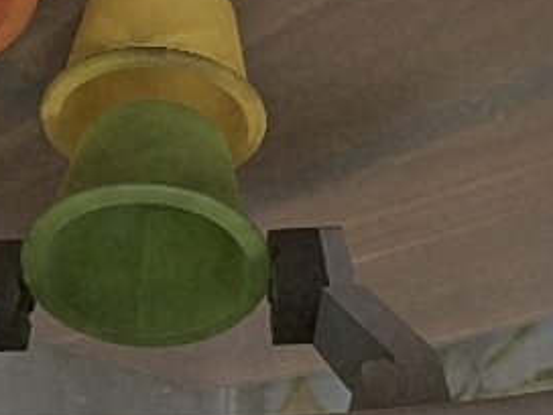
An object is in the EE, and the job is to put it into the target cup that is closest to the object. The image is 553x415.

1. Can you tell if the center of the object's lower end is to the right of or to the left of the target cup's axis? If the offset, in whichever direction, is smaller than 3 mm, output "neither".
neither
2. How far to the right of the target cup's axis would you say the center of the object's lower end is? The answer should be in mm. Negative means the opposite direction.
0.6
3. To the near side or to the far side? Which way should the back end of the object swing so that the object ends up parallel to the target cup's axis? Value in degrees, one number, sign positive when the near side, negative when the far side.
-18
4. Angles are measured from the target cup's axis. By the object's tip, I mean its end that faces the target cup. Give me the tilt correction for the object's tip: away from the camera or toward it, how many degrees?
Toward the camera, 18°
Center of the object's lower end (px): (153, 159)
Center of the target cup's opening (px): (152, 130)
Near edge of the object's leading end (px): (157, 95)
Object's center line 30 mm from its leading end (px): (147, 252)
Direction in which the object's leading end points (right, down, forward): [0.02, -0.70, 0.72]
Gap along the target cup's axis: 8.5 mm
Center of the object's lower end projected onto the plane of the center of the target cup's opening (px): (155, 130)
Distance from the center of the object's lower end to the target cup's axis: 0.7 mm
